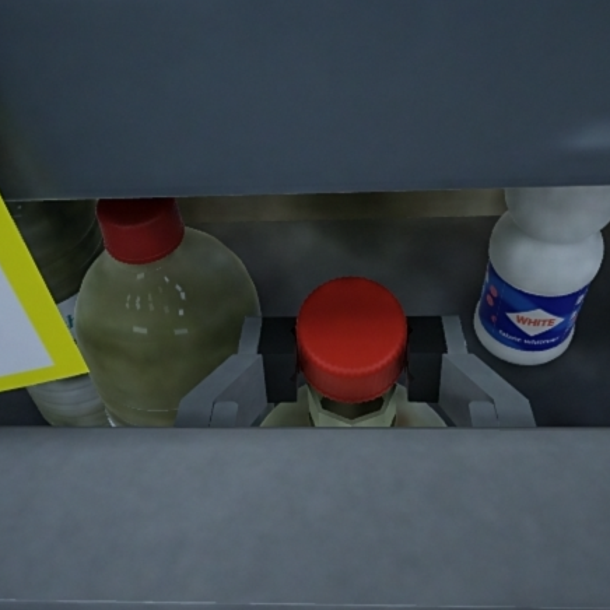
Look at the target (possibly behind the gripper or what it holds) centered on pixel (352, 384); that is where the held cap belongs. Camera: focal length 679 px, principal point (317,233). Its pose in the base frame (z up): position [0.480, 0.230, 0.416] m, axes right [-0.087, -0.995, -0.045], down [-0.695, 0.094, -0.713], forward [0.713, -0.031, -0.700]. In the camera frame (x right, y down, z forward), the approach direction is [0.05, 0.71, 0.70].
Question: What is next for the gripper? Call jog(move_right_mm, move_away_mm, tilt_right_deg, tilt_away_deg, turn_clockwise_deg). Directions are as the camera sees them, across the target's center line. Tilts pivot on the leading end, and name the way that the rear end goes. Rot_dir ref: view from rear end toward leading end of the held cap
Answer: jog(0.1, -6.7, 0, 13, 0)
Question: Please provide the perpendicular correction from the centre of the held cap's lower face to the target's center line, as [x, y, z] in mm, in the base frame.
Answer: [-6.7, 0.7, 0.0]
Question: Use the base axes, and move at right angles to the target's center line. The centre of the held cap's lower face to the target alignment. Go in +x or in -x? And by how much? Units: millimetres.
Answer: -x, 6.7 mm
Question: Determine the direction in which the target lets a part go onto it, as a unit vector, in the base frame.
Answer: [0.00, 0.00, -1.00]
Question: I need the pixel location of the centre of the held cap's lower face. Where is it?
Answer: (351,350)
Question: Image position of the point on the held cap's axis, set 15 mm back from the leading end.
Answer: (351,328)
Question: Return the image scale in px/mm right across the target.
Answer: 3.5
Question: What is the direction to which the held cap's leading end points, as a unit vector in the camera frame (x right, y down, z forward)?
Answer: [0.05, 0.54, 0.84]
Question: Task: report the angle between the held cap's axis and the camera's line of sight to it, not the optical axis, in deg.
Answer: 23°
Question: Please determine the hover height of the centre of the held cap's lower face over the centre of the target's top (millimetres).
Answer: 6.8 mm
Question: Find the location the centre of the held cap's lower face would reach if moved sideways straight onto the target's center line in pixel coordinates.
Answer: (352,370)
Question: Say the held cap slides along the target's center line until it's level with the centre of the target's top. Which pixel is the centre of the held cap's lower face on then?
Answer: (351,364)
